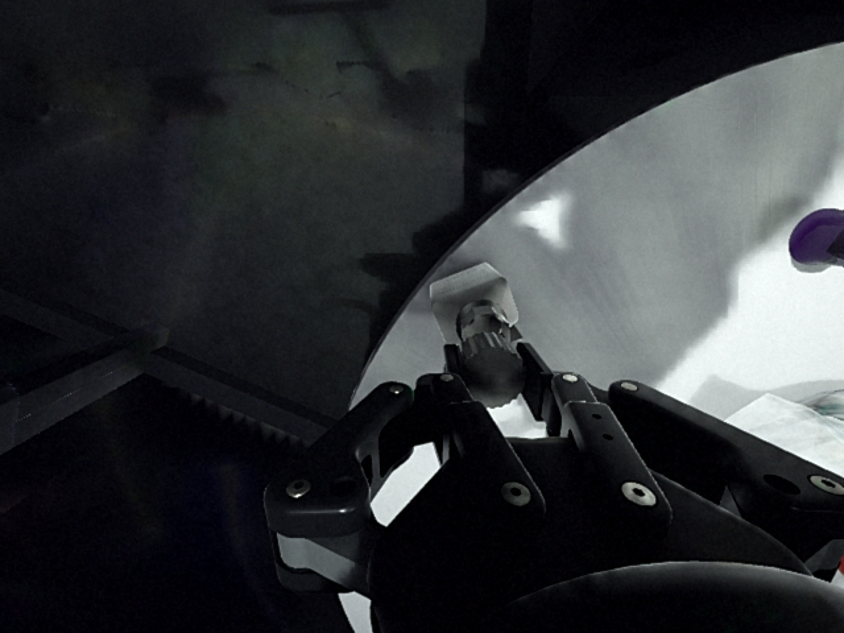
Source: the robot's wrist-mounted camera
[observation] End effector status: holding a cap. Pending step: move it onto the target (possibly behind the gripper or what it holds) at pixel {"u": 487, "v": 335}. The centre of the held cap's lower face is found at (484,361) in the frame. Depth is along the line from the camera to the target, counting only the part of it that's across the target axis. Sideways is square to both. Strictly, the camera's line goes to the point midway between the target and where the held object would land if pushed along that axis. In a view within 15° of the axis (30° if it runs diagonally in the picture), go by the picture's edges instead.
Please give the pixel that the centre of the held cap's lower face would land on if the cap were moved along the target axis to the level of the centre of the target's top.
(478,346)
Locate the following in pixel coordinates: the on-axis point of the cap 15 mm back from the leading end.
(490,375)
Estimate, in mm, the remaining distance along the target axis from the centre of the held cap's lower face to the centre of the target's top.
20.1 mm
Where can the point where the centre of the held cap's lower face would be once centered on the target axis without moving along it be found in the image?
(494,350)
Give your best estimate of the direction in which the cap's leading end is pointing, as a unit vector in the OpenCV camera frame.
[-0.01, -0.30, 0.95]
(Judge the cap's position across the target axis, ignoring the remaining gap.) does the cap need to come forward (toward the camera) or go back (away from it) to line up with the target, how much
forward, 3.9 mm
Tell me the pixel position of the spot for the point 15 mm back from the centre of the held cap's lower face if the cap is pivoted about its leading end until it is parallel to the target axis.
(490,375)
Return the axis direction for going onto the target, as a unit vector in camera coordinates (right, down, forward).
[0.01, -0.30, 0.95]
